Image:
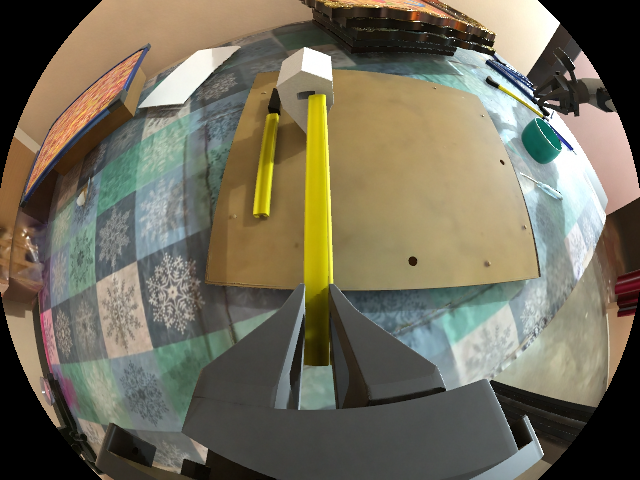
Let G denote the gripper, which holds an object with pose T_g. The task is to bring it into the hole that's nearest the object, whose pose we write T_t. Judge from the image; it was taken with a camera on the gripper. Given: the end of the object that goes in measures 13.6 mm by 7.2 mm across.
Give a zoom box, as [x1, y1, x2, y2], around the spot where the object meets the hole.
[270, 70, 370, 170]
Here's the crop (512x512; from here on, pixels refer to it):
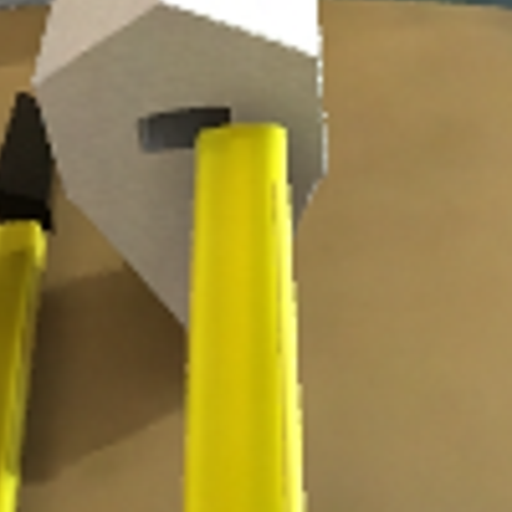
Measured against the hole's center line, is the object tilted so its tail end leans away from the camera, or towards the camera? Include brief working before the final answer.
If it were straight, the object would be seen about 37° from end-on
It's seen about 40° from end-on
Its tail end leans 40 - 37 = 3° away from the camera, so its leading end points towards the camera
Answer: Away
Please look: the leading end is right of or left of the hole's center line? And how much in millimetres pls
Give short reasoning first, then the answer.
Leading end at (241, 140), hole at (184, 129)
Gap along the axis ≈ 2.6 mm
Pushed straight in, it lands at (241, 131)
Its miss has a component of 56.4 px right
Scale that way ≈ 6.6 px/mm
Offset = 56.4 / 6.6 = 8.5 mm
Answer: 8.5 mm right
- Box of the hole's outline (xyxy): [136, 105, 231, 152]
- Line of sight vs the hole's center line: 36°
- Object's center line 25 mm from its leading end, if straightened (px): (239, 244)
